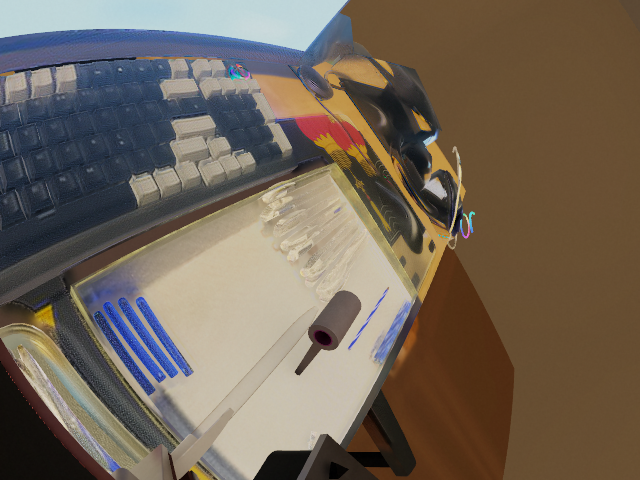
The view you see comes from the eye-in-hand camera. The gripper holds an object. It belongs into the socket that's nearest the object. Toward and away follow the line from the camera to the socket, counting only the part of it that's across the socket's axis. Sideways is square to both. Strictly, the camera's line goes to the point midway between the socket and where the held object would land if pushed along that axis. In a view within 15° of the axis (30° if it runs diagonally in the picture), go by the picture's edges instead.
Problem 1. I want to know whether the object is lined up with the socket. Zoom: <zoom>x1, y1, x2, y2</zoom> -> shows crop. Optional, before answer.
<zoom>250, 240, 380, 370</zoom>
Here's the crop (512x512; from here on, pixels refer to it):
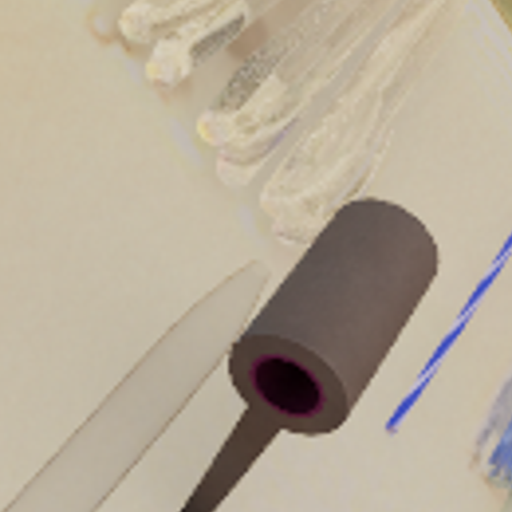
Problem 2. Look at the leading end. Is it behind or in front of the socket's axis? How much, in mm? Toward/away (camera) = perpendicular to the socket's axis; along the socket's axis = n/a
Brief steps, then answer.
Leading end at (260, 268), socket at (286, 386)
Gap along the axis ≈ 1.9 mm
Pushed straight in, it lands at (266, 261)
Its miss has a component of 88.6 px toward the viewer
Scale that way ≈ 4.17 px/mm
Offset = 88.6 / 4.17 = 21.2 mm
Final answer: 21.2 mm in front
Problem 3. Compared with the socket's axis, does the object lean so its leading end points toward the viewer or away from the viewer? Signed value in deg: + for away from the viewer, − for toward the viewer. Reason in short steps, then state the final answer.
If it were straight, the object would be seen about 47° from end-on
It's seen about 53° from end-on
Its tail end leans 53 - 47 = 6° away from the viewer, so its leading end points toward the viewer
Final answer: -6
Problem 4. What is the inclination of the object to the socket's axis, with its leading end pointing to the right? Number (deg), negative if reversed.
2
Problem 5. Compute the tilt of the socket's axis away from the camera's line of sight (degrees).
51
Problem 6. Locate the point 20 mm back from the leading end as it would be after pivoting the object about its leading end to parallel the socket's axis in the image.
(194, 350)
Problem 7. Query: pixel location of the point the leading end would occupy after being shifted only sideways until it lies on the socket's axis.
(281, 393)
